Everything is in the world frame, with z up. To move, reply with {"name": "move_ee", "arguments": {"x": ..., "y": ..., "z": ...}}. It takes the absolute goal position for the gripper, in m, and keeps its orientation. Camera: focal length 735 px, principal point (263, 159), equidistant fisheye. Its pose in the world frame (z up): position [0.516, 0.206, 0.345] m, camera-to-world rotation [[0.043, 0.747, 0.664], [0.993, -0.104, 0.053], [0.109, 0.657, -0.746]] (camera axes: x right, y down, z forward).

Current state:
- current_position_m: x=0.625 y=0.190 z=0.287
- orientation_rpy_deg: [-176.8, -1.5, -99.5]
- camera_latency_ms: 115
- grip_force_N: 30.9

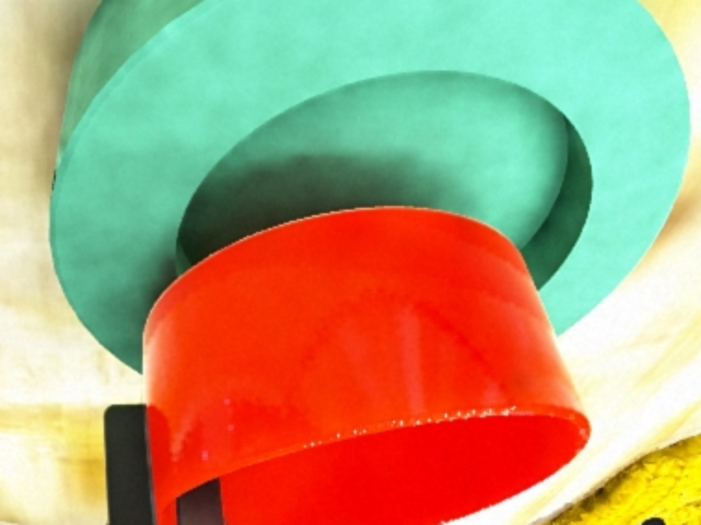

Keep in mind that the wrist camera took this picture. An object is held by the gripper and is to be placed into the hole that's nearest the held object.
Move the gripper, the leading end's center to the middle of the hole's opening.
{"name": "move_ee", "arguments": {"x": 0.613, "y": 0.201, "z": 0.281}}
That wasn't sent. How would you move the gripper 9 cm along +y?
{"name": "move_ee", "arguments": {"x": 0.625, "y": 0.280, "z": 0.287}}
